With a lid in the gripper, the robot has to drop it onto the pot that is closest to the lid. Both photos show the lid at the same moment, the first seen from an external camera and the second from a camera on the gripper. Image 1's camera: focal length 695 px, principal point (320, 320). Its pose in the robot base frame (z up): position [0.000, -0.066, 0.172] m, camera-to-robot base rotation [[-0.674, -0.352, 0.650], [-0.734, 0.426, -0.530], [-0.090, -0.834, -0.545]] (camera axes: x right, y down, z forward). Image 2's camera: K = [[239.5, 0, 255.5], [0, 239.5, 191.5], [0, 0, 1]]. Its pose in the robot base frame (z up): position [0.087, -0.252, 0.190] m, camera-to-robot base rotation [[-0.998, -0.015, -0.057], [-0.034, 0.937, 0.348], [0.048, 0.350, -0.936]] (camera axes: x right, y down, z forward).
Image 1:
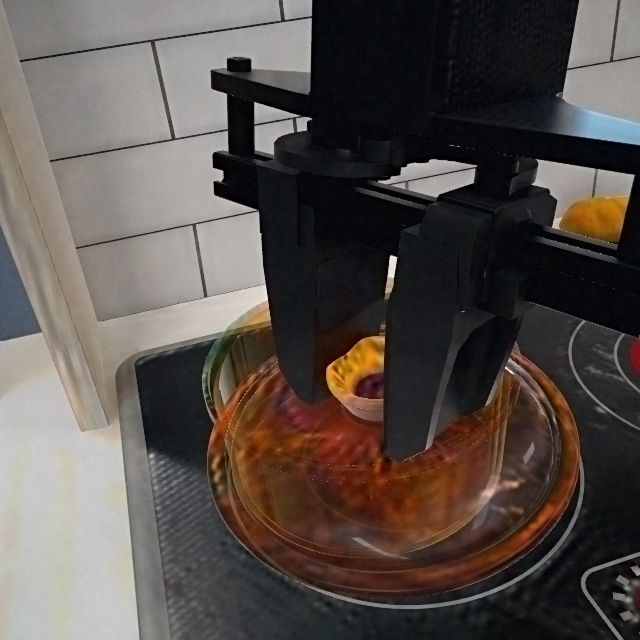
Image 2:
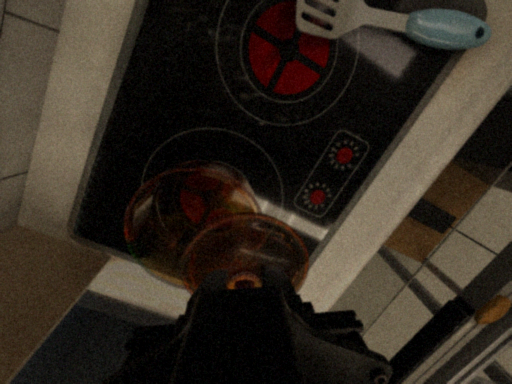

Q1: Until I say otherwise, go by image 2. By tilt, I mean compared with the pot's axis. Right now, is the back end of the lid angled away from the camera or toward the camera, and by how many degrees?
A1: Away from the camera, 3 degrees
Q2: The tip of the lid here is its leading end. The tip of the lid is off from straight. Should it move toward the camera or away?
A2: away
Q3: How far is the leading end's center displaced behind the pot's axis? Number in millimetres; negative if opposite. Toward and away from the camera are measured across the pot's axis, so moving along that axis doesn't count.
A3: 16.9
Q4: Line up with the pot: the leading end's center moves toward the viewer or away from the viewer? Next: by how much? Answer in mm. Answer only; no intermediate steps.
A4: 16.9 mm toward
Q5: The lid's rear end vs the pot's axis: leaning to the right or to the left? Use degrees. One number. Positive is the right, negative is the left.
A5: 1
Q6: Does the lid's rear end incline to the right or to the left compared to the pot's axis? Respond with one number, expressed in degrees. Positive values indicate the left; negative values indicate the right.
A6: -1
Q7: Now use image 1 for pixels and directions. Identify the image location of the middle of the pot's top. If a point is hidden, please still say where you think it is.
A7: (359, 360)
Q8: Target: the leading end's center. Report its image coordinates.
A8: (387, 435)
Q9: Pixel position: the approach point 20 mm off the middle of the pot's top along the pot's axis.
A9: (354, 299)
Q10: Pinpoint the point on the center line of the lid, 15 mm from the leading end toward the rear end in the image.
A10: (382, 387)
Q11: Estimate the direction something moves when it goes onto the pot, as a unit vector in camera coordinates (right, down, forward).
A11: [0.09, 0.83, 0.54]
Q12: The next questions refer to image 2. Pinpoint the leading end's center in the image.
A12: (245, 267)
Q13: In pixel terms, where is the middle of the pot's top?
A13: (196, 234)
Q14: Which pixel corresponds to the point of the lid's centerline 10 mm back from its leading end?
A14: (245, 279)
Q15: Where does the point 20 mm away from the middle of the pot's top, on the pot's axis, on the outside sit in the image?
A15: (190, 252)
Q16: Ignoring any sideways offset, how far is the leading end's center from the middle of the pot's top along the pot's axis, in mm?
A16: 5.5 mm
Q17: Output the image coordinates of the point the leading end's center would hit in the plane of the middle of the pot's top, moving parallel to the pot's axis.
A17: (245, 262)
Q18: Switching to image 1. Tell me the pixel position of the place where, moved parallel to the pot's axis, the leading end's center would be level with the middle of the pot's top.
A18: (388, 453)
